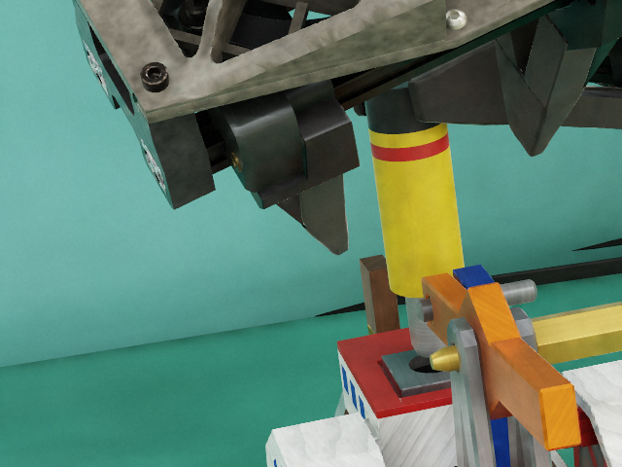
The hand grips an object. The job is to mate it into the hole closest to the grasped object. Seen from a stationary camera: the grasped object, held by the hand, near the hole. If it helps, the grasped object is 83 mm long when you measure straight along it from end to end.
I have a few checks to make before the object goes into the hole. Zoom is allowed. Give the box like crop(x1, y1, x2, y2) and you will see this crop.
crop(360, 210, 590, 440)
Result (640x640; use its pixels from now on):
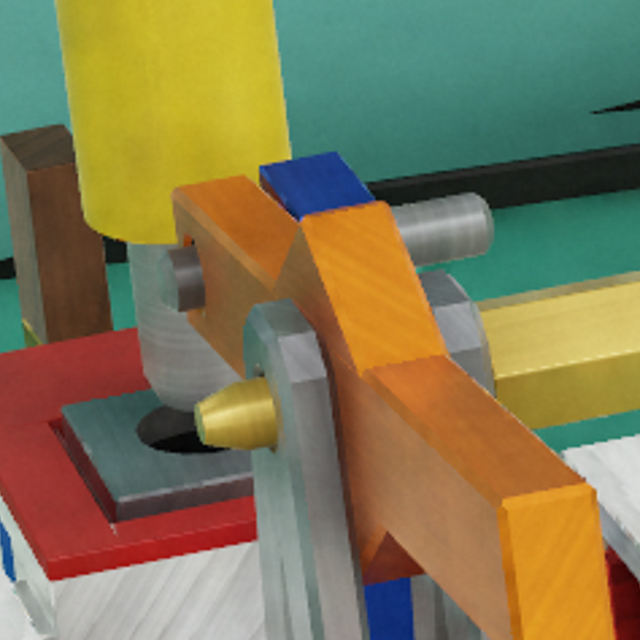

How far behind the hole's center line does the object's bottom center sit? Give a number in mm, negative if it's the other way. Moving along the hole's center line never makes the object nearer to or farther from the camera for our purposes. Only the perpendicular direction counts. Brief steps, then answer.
Bottom at (213, 388), hole at (206, 424)
Gap along the axis ≈ 2.0 mm
Pushed straight in, it lands at (215, 406)
Its miss has a component of 17.4 px away from the viewer
Scale that way ≈ 3.88 px/mm
Offset = 17.4 / 3.88 = 4.5 mm
Final answer: +4.5

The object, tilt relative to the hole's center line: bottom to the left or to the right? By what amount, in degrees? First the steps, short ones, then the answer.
Bottom at (213, 388)
30 mm back along its center line: (179, 122)
If it were straight, that would be at (183, 121)
The difference has a component of 4.3 px to the left
At about 9.73 px/mm, that's 4.3 / 9.73 = 0.4 mm
Its back end leans asin(0.4 / 30) = 1° that way, so its bottom points to the right
Final answer: Right, 1°

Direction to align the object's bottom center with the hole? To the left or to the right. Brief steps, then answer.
Bottom at (213, 388), hole at (206, 424)
Gap along the axis ≈ 2.0 mm
Pushed straight in, it lands at (215, 406)
Its miss has a component of 11.0 px to the right
Scale that way ≈ 9.59 px/mm
Offset = 11.0 / 9.59 = 1.1 mm
Final answer: Left
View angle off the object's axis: 66°
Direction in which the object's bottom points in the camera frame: [0.14, 0.93, 0.34]
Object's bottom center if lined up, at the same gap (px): (204, 407)
